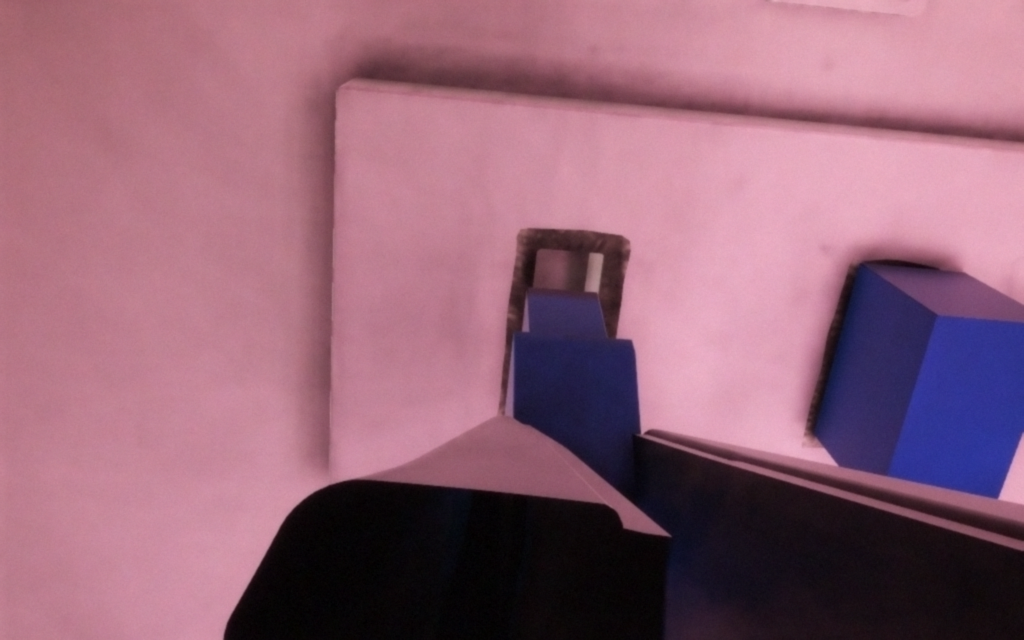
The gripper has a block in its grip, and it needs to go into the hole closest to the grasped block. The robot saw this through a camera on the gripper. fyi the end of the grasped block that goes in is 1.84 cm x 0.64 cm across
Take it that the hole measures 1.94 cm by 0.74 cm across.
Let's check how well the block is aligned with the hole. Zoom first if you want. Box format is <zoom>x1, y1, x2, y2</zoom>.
<zoom>310, 140, 730, 560</zoom>
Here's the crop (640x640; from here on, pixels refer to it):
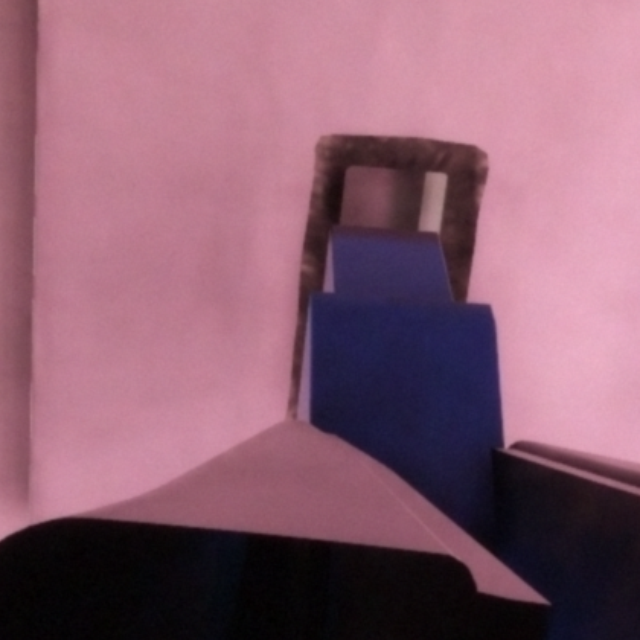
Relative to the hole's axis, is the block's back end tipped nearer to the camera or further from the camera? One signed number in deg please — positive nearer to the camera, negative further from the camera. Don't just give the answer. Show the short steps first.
Leading end at [366, 358]
10 mm back along its center line: [376, 457]
If it were straight, that would be at [381, 435]
The difference has a component of 21.1 px further from the camera
At about 15.85 px/mm, that's 21.1 / 15.85 = 1.3 mm
Its back end leans asin(1.3 / 10) = 7° that way, so its leading end points nearer to the camera
=> -7
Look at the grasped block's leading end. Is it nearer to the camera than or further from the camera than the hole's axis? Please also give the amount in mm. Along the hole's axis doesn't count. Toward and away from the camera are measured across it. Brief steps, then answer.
Leading end at [366, 358], hole at [381, 297]
Gap along the axis ≈ 11.7 mm
Pushed straight in, it lands at [353, 288]
Its miss has a component of 15.0 px nearer to the camera
Scale that way ≈ 12.86 px/mm
Offset = 15.0 / 12.86 = 1.2 mm
=> nearer, 1.2 mm
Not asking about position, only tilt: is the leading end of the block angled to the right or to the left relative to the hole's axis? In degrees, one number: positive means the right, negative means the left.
3
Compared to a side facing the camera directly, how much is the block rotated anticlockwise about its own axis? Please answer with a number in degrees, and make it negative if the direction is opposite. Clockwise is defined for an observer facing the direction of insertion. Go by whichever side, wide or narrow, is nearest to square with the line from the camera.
-11
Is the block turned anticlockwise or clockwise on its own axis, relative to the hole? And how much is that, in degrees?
anticlockwise, 1 degree
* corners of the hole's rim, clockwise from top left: [345, 163], [451, 172], [415, 420], [317, 413]
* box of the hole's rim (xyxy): [317, 163, 451, 420]
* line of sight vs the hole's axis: 23 degrees
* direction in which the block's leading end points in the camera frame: [-0.01, -0.49, 0.87]
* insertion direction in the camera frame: [-0.04, -0.36, 0.93]
